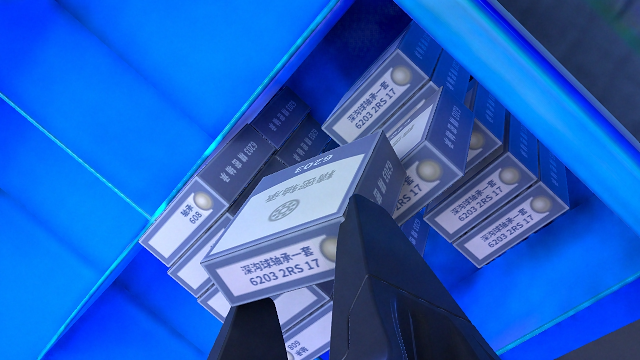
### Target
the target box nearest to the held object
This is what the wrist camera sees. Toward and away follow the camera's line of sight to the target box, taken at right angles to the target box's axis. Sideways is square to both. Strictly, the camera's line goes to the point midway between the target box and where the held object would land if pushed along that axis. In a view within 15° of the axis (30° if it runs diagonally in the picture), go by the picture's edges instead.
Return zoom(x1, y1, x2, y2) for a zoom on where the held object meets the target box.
zoom(180, 0, 490, 310)
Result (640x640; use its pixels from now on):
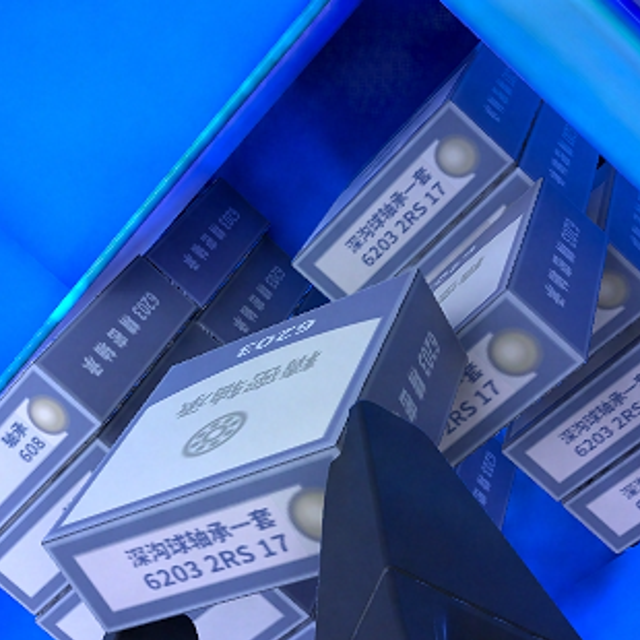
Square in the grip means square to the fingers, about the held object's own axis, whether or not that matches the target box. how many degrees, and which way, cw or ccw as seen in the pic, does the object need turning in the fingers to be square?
20° ccw
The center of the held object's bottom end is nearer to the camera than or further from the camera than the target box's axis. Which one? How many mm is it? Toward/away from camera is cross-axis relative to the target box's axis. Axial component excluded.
5.3 mm further
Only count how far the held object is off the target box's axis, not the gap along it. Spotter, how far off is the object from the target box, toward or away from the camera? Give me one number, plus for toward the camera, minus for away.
-5.3 mm
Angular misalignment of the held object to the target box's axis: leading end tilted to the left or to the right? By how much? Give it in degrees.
1 degree left
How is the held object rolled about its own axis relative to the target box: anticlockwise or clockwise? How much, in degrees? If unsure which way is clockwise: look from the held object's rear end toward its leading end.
20 degrees clockwise
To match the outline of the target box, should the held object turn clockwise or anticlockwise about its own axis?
Anticlockwise
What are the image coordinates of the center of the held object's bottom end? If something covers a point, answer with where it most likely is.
(313, 362)
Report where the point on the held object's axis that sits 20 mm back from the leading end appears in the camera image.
(274, 434)
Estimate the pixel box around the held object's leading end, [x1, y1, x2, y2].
[170, 264, 471, 446]
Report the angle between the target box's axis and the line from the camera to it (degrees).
25
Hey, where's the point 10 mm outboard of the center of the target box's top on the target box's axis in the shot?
(384, 237)
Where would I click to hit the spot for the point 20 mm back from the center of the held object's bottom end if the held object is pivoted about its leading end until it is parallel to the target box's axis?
(273, 431)
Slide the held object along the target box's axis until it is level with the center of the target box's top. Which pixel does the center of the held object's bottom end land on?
(384, 239)
